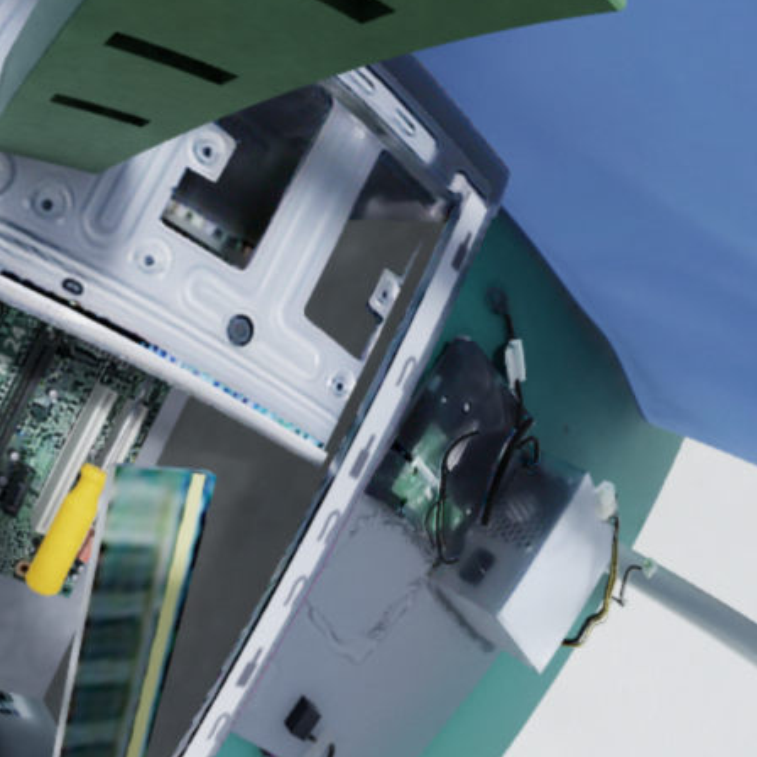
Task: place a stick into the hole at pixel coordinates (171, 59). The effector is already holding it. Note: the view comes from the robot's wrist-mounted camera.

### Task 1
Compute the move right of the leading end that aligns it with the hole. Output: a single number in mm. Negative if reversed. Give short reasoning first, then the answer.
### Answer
Leading end at (164, 467), hole at (171, 59)
Gap along the axis ≈ 64.9 mm
Pushed straight in, it lands at (265, 60)
Its miss has a component of 91.4 px right
Scale that way ≈ 6.64 px/mm
Offset = 91.4 / 6.64 = 13.8 mm
Answer: -13.8
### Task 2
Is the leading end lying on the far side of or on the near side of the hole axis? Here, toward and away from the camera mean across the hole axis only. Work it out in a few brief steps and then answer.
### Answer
Leading end at (164, 467), hole at (171, 59)
Gap along the axis ≈ 64.9 mm
Pushed straight in, it lands at (265, 60)
Its miss has a component of 20.5 px to the near side
Scale that way ≈ 2.49 px/mm
Offset = 20.5 / 2.49 = 8.2 mm
Answer: Near side
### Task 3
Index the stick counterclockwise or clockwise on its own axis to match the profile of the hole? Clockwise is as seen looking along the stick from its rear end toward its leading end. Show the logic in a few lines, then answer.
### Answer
Across its leading end, its midline runs from (112, 462) to (212, 473)
Matched to the hole, that would run from (111, 461) to (214, 474)
So it's rolled about 4° clockwise
Answer: Counterclockwise
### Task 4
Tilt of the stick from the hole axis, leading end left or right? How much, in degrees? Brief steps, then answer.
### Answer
Leading end at (164, 467)
30 mm back along its center line: (125, 645)
If it were straight, that would be at (121, 644)
The difference has a component of 4.0 px right
At about 6.1 px/mm, that's 4.0 / 6.1 = 0.7 mm
Its rear end leans asin(0.7 / 30) = 1° that way, so its leading end points left
Answer: 1° left
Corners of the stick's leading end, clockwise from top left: (109, 460), (208, 470), (216, 475), (116, 464)
